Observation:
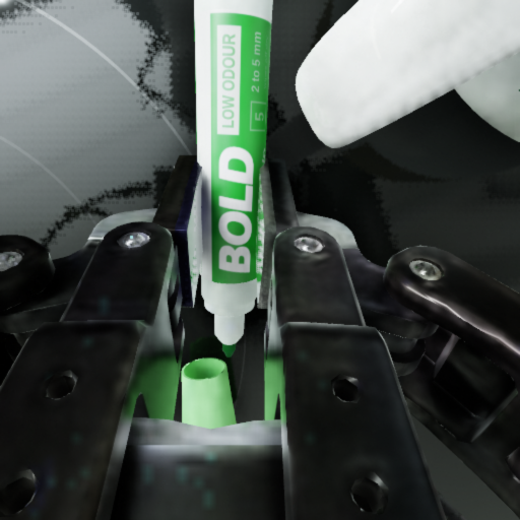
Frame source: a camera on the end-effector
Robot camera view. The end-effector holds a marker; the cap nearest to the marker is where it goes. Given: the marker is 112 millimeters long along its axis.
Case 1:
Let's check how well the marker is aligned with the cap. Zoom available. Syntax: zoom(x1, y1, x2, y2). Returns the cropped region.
zoom(140, 260, 320, 440)
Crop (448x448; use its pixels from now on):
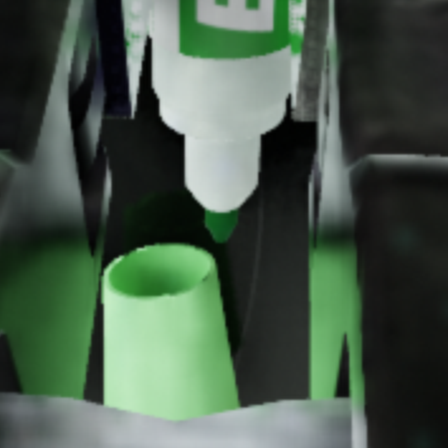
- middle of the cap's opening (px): (159, 270)
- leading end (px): (221, 239)
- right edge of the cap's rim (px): (210, 263)
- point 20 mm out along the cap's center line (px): (147, 130)
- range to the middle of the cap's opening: 12.7 cm
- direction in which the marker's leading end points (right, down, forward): [-0.04, 0.93, 0.35]
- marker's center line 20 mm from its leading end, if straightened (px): (210, 94)
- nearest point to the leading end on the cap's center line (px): (156, 233)
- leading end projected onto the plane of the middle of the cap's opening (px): (223, 277)
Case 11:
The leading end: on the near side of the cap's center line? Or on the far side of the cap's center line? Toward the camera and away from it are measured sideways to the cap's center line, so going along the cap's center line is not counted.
near side
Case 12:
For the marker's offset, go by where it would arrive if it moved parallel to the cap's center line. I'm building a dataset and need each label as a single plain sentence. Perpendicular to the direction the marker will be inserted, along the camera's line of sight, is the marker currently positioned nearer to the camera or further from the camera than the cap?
It is positioned nearer to the camera.
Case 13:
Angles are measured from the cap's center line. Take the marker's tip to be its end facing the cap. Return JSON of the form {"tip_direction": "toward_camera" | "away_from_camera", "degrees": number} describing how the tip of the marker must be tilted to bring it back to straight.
{"tip_direction": "toward_camera", "degrees": 10}
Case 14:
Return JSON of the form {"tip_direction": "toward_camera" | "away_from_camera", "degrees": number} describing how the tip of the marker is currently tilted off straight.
{"tip_direction": "away_from_camera", "degrees": 10}
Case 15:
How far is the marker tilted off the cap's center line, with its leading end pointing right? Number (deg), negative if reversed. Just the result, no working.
-4
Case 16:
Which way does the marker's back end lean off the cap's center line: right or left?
right
